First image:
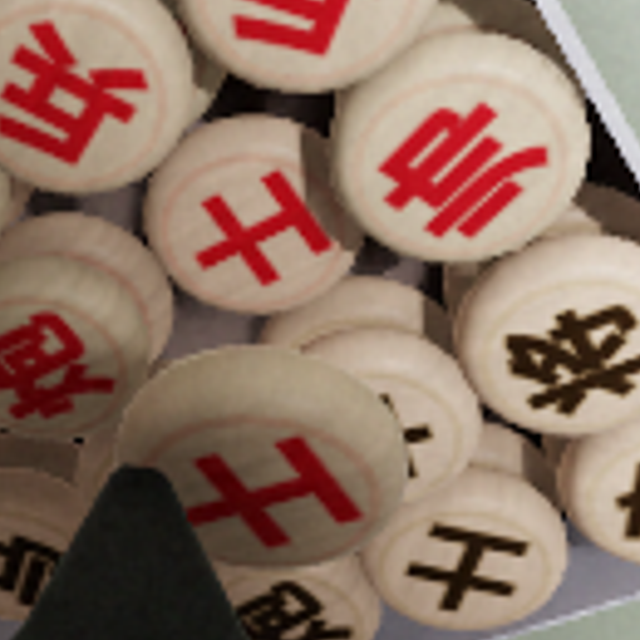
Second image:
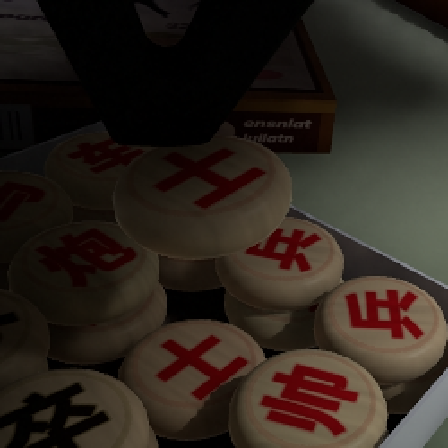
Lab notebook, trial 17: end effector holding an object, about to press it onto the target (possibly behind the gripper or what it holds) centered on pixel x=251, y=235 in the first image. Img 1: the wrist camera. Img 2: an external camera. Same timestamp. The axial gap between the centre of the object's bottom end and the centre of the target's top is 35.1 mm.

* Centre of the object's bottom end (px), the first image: x=261, y=429
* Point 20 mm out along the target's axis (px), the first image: x=243, y=337
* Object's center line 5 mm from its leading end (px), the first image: x=258, y=471
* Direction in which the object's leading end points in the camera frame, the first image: [0.14, -0.66, 0.74]
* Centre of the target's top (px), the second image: x=195, y=361
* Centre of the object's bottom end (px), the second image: x=208, y=213
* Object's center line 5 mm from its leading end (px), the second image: x=204, y=188
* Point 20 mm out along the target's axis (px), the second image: x=198, y=277
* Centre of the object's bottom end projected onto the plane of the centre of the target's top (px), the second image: x=203, y=369
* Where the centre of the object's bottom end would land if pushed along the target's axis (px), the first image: x=273, y=230
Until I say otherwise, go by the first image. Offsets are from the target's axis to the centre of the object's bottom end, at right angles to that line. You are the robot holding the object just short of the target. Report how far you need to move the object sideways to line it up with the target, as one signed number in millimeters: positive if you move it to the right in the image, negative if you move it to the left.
-2 mm
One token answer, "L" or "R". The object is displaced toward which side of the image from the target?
R
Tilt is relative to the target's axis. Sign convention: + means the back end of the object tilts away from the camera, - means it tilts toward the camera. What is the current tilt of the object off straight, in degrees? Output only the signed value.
+8
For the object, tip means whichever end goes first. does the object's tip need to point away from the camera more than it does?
yes
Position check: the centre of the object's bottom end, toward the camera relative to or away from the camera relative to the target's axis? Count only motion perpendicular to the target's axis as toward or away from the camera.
Toward
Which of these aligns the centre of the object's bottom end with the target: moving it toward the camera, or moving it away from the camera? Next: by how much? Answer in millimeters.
1 mm away
